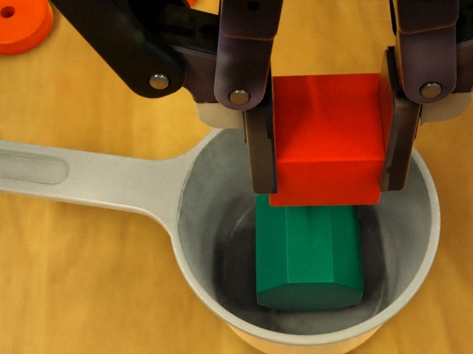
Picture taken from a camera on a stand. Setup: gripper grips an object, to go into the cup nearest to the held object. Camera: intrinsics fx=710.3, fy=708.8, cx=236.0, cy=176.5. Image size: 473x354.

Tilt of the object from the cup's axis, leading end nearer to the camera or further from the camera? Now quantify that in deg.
0°

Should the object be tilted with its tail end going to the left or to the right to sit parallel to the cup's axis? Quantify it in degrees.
left, 1°

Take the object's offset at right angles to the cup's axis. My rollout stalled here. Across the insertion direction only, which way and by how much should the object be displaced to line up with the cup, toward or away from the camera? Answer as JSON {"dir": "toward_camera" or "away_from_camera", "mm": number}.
{"dir": "toward_camera", "mm": 12.3}

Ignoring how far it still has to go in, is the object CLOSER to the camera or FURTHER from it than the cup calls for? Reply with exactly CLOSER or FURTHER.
FURTHER

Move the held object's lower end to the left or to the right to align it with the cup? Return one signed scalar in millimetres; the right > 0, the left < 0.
-6.1

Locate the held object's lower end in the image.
(322, 166)

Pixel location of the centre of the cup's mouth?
(302, 209)

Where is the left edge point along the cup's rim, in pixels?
(178, 206)

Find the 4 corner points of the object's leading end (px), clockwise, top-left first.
(268, 129), (372, 126), (379, 205), (269, 207)

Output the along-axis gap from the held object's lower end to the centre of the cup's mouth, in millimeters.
7.0 mm

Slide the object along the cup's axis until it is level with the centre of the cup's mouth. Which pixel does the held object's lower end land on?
(321, 175)
